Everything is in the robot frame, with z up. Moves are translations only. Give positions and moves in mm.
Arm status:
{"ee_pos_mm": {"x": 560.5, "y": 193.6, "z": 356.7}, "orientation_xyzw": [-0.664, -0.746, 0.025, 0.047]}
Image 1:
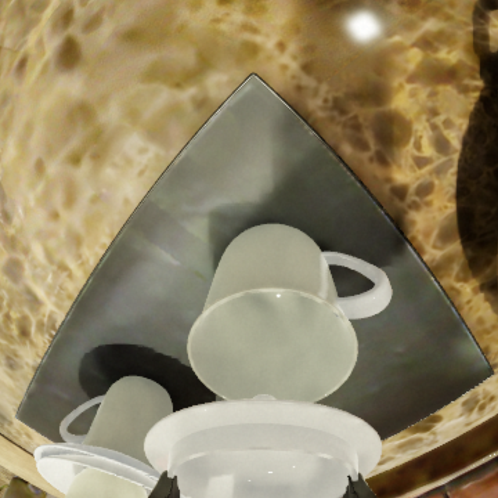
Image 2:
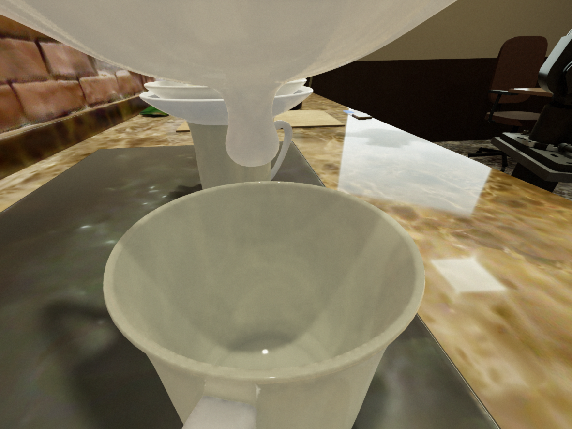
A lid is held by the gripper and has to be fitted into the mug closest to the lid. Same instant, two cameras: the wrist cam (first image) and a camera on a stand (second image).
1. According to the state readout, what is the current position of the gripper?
{"x": 560.5, "y": 193.6, "z": 356.7}
